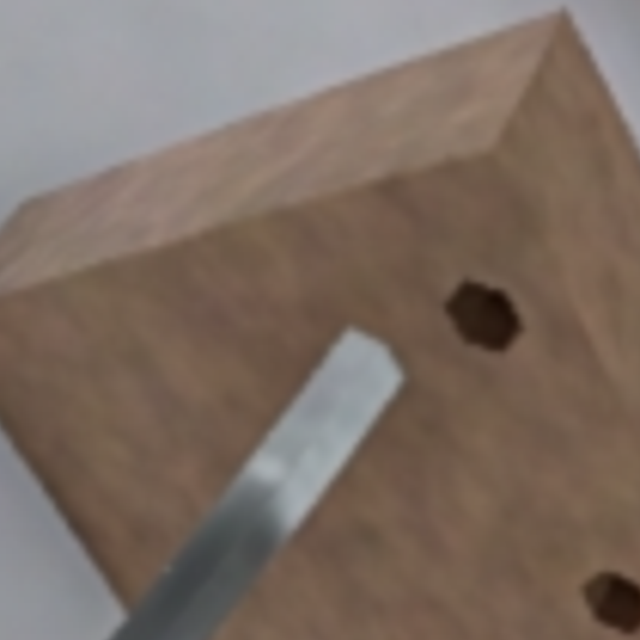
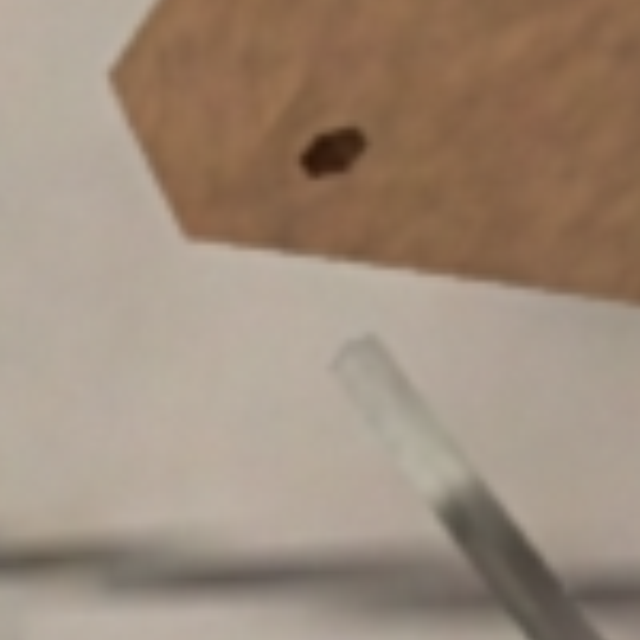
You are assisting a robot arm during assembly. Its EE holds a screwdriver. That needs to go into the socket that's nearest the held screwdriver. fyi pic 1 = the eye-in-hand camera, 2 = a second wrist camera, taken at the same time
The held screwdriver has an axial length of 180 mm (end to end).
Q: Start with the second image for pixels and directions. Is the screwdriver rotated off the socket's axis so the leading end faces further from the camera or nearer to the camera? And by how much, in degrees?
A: 5° nearer

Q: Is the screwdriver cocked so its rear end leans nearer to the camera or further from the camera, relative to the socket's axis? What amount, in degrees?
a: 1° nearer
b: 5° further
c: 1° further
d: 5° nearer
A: b

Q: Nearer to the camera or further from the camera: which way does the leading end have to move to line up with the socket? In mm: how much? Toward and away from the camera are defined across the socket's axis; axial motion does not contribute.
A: 4.1 mm nearer

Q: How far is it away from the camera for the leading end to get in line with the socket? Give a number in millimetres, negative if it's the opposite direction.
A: -4.1

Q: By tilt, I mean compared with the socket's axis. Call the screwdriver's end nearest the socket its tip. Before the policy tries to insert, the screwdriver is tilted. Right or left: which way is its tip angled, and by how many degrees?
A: Left, 5 degrees

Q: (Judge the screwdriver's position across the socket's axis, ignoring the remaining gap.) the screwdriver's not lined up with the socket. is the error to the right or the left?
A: to the left

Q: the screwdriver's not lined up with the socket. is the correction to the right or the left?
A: to the right

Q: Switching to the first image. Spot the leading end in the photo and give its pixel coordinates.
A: [369, 361]

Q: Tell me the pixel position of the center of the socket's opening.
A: [484, 317]

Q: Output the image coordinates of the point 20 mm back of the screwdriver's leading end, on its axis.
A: [248, 529]

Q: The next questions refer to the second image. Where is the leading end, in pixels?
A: [354, 355]

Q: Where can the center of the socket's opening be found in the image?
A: [333, 152]

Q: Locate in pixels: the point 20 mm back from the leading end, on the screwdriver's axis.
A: [464, 511]

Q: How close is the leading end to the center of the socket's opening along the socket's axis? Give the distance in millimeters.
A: 19.9 mm

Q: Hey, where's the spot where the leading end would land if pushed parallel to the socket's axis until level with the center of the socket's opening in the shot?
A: [277, 212]

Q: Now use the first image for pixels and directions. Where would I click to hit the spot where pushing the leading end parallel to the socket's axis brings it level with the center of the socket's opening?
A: [448, 227]

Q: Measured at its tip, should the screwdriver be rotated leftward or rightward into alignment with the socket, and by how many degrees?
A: Leftward, 3°
